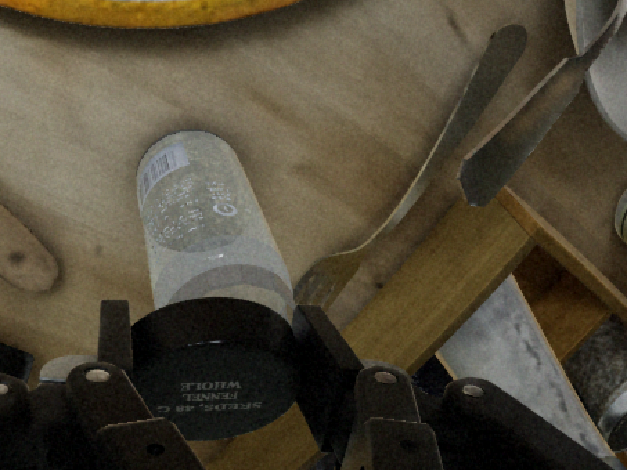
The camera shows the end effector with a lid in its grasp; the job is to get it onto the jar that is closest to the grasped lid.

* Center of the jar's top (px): (233, 334)
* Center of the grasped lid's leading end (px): (206, 355)
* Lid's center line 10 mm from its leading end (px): (209, 387)
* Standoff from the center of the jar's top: 21.0 mm
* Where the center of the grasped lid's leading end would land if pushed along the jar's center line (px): (195, 304)
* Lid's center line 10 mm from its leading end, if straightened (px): (212, 382)

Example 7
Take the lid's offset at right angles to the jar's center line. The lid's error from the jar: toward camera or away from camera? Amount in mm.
Toward camera, 15.7 mm.

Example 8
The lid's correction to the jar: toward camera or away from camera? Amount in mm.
Away from camera, 15.7 mm.

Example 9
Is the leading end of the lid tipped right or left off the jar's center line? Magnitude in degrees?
Right, 6°

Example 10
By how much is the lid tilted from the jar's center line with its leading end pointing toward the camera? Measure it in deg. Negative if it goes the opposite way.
9

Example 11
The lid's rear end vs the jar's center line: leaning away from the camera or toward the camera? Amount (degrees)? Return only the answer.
Away, 9°
